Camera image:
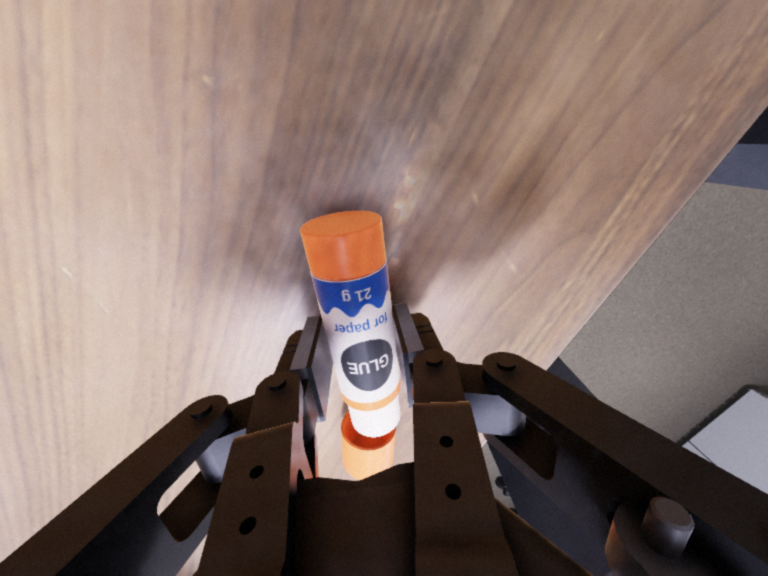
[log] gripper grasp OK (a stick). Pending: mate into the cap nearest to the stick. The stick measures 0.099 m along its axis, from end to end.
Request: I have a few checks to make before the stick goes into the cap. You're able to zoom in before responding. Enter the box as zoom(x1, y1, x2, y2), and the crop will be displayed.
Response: zoom(280, 250, 510, 480)
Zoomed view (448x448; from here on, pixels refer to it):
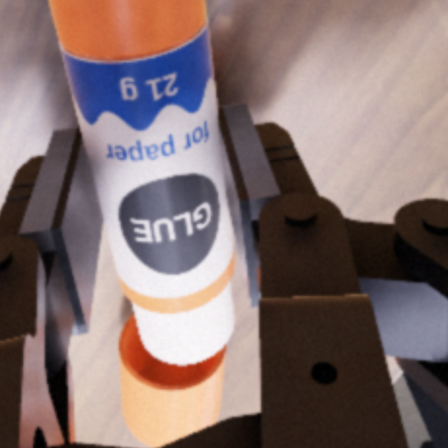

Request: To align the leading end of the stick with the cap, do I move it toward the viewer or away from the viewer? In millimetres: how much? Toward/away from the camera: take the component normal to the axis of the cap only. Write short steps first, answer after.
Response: Leading end at (186, 320), cap at (172, 341)
Gap along the axis ≈ 6.6 mm
Pushed straight in, it lands at (186, 338)
Its miss has a component of 2.7 px away from the viewer
Scale that way ≈ 3.26 px/mm
Offset = 2.7 / 3.26 = 0.8 mm
Answer: toward, 0.8 mm

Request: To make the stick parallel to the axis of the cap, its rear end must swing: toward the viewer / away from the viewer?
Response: away

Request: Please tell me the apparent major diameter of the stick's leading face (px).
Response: 97 px

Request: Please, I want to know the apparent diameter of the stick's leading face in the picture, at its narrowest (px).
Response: 81 px

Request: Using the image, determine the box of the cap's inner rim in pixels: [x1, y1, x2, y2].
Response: [124, 303, 220, 384]

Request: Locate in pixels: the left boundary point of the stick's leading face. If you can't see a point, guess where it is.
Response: (139, 324)

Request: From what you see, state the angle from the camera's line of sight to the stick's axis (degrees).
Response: 39°

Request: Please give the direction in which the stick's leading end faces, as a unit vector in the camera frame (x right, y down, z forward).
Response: [0.11, 0.87, 0.49]

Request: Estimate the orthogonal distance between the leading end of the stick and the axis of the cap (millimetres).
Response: 3.6 mm
